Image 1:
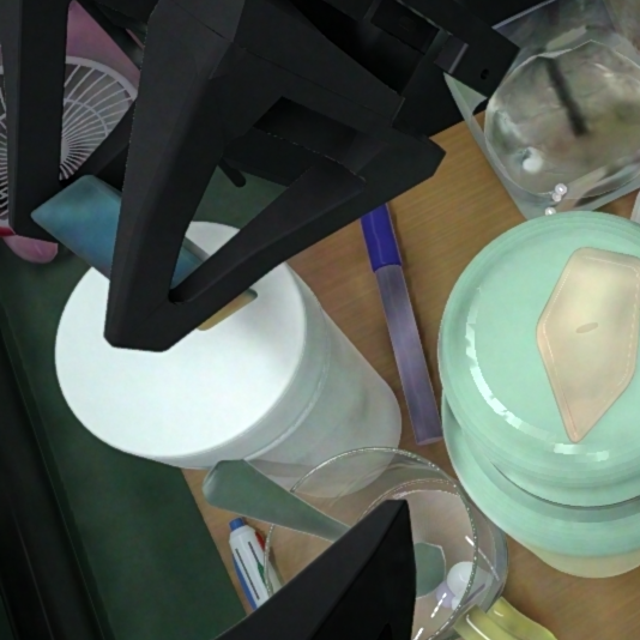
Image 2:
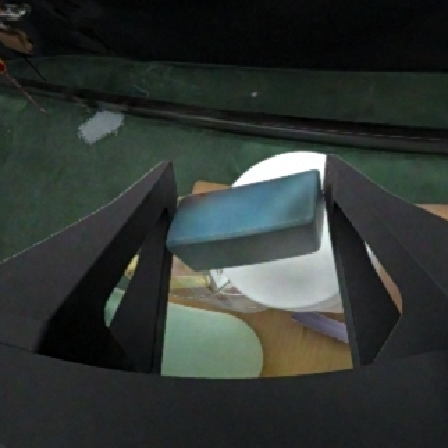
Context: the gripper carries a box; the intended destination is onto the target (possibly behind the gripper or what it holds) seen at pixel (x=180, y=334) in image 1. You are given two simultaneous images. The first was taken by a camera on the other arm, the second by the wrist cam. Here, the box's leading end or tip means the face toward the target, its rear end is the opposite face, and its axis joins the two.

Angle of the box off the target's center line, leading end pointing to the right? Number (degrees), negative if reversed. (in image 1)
9
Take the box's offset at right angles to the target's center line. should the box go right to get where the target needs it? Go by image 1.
no
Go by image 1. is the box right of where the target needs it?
yes
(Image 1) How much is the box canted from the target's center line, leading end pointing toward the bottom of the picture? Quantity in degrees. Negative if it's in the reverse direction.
-1
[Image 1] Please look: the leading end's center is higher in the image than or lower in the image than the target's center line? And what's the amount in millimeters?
7.8 mm higher
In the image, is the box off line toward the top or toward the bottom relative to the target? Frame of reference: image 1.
Toward the top
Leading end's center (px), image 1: [178, 272]
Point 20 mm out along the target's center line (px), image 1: [149, 315]
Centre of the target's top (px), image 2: [291, 225]
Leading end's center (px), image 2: [260, 241]
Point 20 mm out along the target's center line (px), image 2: [278, 212]
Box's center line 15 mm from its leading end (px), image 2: [250, 223]
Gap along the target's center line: 33.3 mm
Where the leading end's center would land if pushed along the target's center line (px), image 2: [285, 258]
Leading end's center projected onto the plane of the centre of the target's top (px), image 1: [225, 308]
